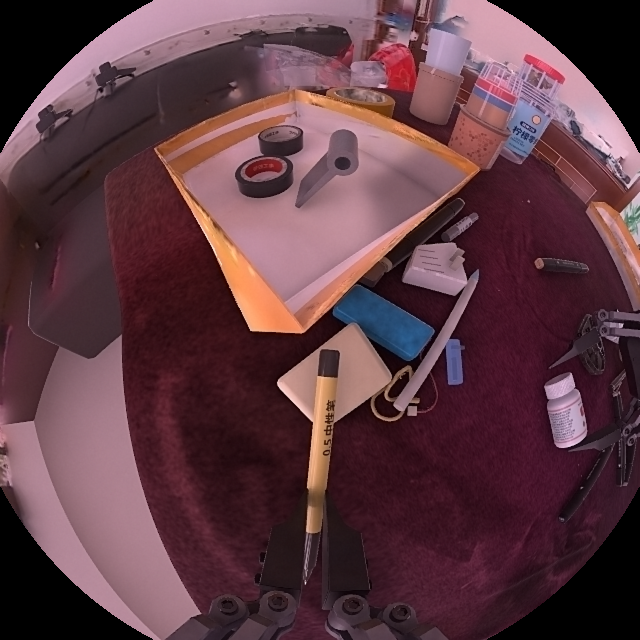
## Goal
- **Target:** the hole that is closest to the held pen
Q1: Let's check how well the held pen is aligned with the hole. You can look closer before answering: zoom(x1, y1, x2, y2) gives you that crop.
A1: zoom(160, 60, 530, 430)
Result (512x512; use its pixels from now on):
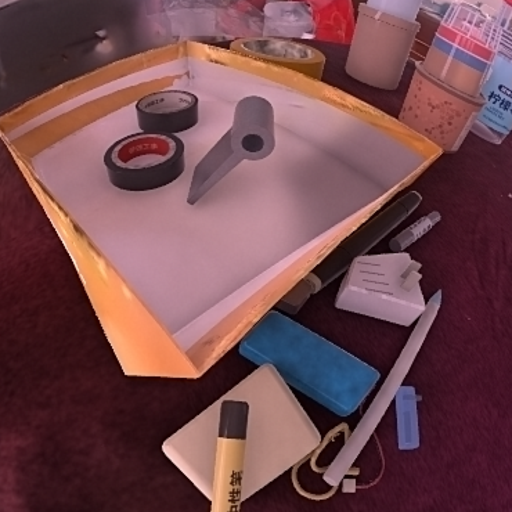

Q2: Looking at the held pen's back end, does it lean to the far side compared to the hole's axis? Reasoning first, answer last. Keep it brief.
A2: If it were straight, the held pen would be seen about 74° from end-on
It's seen about 87° from end-on
Its back end leans 87 - 74 = 13° to the far side, so its leading end points to the near side
Answer: Yes

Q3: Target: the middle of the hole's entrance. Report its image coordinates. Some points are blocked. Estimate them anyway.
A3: (252, 143)

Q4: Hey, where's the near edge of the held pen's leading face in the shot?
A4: (235, 400)

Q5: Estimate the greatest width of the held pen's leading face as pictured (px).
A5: 28

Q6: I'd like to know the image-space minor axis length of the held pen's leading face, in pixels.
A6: 1

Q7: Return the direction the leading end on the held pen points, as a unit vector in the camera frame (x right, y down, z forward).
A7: [0.09, -0.98, 0.17]

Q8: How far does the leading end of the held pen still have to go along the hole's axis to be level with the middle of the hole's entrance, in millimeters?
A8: 147.5 mm

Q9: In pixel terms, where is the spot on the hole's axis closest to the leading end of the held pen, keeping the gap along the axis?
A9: (235, 401)

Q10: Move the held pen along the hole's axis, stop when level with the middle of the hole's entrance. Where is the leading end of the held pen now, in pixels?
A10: (252, 142)

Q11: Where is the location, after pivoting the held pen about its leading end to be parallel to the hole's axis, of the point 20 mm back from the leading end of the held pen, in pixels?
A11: (230, 462)
